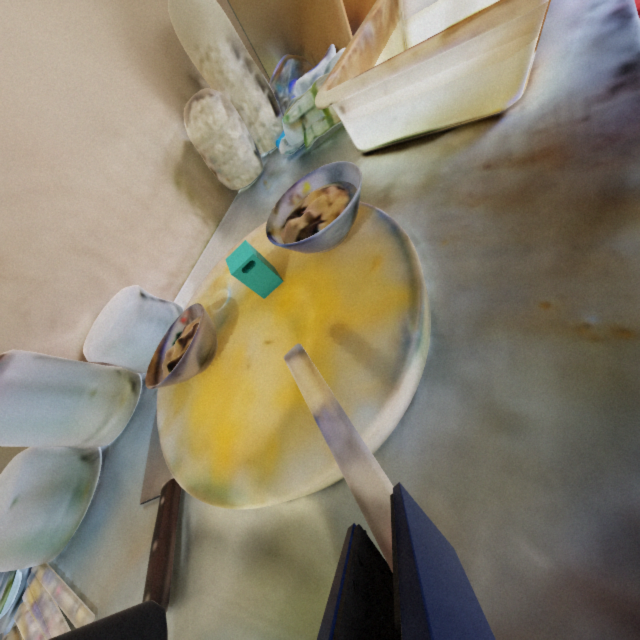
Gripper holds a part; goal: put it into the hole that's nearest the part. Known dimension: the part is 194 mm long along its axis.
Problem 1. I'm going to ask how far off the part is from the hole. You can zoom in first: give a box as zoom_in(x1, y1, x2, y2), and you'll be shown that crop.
zoom_in(100, 200, 390, 490)
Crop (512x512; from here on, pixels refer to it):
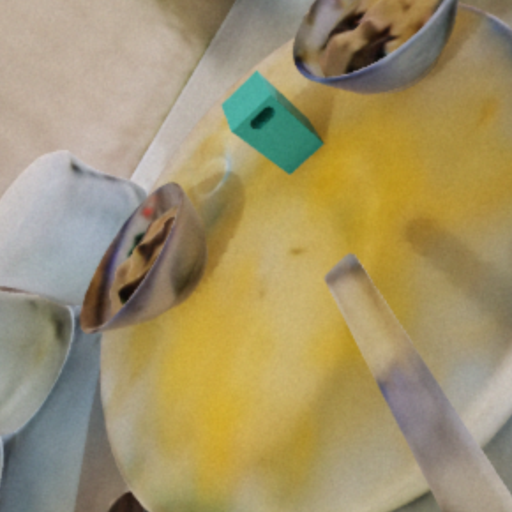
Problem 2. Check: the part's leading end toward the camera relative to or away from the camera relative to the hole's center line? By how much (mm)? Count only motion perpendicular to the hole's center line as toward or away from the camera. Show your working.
Leading end at x=340, y=268, hole at x=262, y=118
Gap along the axis ≈ 151.6 mm
Pushed straight in, it lands at x=260, y=109
Its miss has a component of 8.8 px toward the camera
Scale that way ≈ 1.33 px/mm
Offset = 8.8 / 1.33 = 6.6 mm
Answer: 6.6 mm toward
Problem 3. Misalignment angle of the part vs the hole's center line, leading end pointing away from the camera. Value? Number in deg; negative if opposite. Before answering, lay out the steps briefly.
If it were straight, the part would be seen about 53° from end-on
It's seen about 44° from end-on
Its tail end leans 53 - 44 = 9° toward the camera, so its leading end points away from the camera
Answer: 9
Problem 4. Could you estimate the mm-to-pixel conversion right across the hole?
1.5
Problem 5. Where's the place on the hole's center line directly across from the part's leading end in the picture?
x=341, y=277
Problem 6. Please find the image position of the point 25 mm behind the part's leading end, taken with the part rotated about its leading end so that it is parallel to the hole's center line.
x=362, y=312
